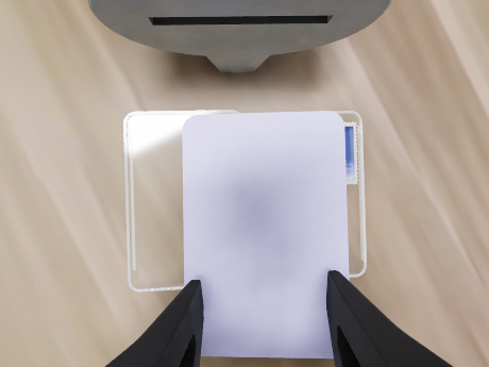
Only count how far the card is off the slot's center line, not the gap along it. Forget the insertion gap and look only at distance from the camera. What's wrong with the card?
Too far from the camera.
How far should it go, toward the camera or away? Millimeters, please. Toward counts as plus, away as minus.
+6.8 mm
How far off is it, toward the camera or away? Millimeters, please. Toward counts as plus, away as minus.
-6.8 mm
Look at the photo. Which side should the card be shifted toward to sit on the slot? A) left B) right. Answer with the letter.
A
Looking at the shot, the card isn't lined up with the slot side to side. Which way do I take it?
Left
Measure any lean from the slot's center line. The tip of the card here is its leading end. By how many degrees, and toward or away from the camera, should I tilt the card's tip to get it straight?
2 degrees, toward the camera.
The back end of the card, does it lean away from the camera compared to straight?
No
